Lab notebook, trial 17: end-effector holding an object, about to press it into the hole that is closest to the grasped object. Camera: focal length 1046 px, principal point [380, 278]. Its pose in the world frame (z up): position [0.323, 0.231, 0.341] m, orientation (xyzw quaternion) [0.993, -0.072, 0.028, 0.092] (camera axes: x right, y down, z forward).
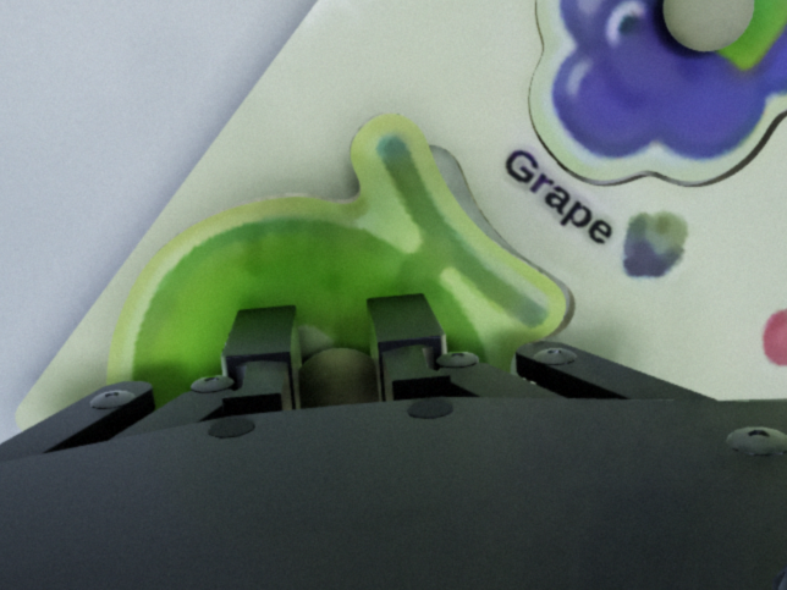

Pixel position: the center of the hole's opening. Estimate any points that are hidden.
[385, 348]

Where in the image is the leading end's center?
[337, 348]

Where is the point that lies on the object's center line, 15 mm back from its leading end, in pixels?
[340, 382]

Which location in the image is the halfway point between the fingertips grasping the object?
[338, 364]

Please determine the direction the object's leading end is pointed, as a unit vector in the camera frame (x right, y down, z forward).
[-0.06, -0.20, 0.98]

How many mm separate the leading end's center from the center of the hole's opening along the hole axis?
Hard to tell from nearly end-on: roughly 11 to 28 mm. A look from the side would help.

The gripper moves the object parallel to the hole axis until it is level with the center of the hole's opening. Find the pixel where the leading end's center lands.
[333, 309]

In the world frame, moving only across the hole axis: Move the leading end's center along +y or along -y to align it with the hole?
-y

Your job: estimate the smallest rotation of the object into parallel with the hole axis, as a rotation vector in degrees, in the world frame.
[-1, 1, 0]

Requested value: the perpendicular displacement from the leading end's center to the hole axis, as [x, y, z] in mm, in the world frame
[7.3, -7.5, 0.0]

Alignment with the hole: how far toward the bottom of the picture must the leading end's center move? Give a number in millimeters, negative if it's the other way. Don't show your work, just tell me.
+6.5

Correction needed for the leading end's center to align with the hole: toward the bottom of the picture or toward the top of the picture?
Down

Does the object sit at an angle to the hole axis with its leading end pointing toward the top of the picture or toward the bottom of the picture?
Up

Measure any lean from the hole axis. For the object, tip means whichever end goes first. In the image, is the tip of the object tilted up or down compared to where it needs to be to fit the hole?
up

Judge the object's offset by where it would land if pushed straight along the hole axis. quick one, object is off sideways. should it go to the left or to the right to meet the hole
to the right

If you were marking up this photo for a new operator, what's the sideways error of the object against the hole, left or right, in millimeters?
Left, 8.3 mm

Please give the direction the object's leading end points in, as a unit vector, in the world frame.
[0.01, 0.03, -1.00]

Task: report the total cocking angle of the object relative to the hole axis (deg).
2 degrees
